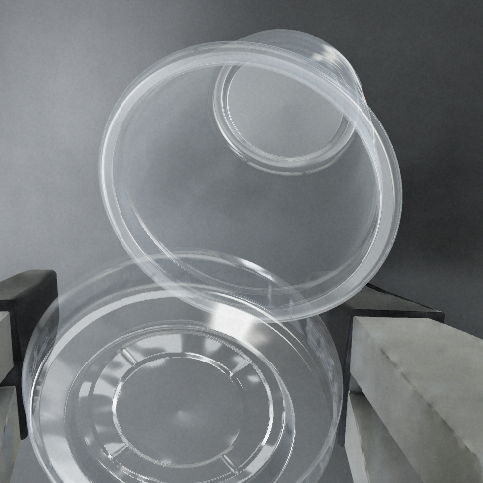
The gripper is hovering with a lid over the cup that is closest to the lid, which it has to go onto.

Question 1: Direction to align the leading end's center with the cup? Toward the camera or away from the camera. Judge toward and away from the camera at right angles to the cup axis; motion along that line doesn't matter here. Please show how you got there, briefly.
Leading end at x=180, y=392, cup at x=239, y=192
Gap along the axis ≈ 7.9 mm
Pushed straight on, it lands at x=194, y=360
Its miss has a component of 170.0 px away from the camera
Scale that way ≈ 5.6 px/mm
Offset = 170.0 / 5.6 = 30.4 mm
=> toward
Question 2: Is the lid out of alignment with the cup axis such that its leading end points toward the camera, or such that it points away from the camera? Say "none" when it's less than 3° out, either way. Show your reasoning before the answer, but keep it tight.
Leading end at x=180, y=392
10 mm back along its center line: x=179, y=436
If it were straight, that would be at x=159, y=438
The difference has a component of 8.8 px toward the camera
At about 5.44 px/mm, that's 8.8 / 5.44 = 1.6 mm
Its back end leans asin(1.6 / 10) = 9° that way, so its leading end points away from the camera
=> away
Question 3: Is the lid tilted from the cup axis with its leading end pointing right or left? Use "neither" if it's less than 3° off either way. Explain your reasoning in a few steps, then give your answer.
Leading end at x=180, y=392
10 mm back along its center line: x=179, y=436
If it were straight, that would be at x=159, y=438
The difference has a component of 16.9 px right
At about 7.45 px/mm, that's 16.9 / 7.45 = 2.3 mm
Its back end leans asin(2.3 / 10) = 13° that way, so its leading end points left
=> left
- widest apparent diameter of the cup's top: 315 px
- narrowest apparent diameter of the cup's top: 271 px
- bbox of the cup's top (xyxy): [93, 44, 401, 326]
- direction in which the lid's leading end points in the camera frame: [0.07, -0.30, 0.95]
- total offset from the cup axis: 30.7 mm
